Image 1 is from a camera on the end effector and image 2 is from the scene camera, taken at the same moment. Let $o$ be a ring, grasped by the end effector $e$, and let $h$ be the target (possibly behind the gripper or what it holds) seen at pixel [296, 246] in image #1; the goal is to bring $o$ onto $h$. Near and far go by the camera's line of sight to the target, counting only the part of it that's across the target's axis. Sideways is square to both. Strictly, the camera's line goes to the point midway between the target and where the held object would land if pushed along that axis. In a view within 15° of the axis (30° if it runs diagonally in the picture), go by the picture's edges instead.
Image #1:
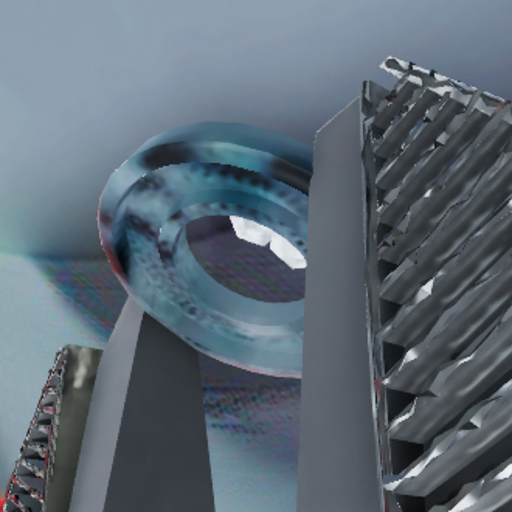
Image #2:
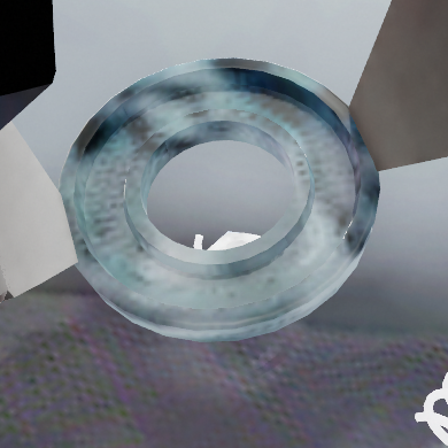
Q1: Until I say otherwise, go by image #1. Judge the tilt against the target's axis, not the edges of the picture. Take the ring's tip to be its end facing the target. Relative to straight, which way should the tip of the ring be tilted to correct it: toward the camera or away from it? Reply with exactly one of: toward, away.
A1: away
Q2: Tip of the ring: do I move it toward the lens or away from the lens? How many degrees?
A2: Away from the lens, 11°
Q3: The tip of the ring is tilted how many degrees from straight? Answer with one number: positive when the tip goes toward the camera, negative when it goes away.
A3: +11°
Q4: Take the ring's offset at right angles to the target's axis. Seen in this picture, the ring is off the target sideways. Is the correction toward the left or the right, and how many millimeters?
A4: Toward the right, 5 mm
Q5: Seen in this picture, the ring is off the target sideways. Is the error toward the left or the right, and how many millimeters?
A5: Toward the left, 5 mm
